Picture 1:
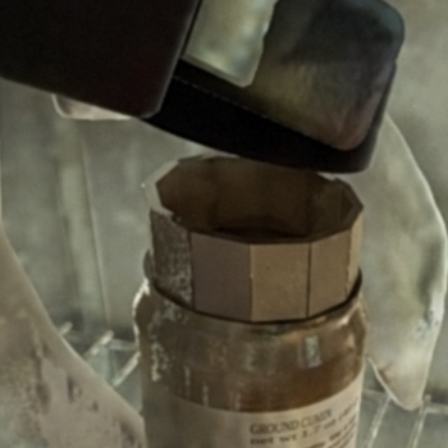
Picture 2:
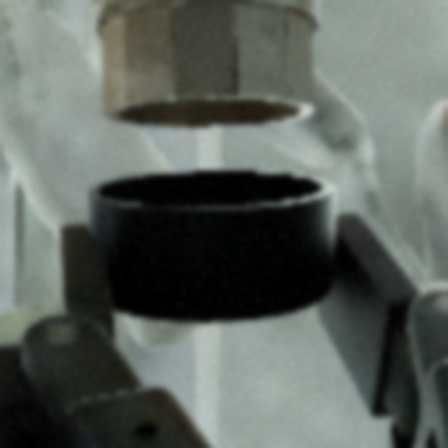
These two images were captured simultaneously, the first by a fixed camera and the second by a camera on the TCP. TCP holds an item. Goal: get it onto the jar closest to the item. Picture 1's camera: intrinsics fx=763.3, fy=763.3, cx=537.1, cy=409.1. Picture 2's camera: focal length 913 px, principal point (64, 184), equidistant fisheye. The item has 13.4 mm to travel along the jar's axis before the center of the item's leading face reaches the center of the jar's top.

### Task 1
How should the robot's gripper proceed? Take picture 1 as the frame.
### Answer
Tilt the item's tail end 9 degrees left and 8 degrees to the near side, pivoting on its leading end. Move the item 2 mm right and 2 mm to the far side. Then guide it straight on.
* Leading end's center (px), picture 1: (245, 125)
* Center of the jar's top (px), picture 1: (257, 193)
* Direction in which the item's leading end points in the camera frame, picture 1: [-0.33, 0.84, 0.43]
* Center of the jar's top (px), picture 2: (209, 114)
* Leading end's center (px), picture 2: (210, 187)
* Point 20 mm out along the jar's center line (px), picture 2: (210, 224)
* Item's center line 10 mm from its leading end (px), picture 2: (211, 242)
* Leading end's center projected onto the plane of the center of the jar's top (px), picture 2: (209, 112)
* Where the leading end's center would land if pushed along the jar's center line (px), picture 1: (246, 196)
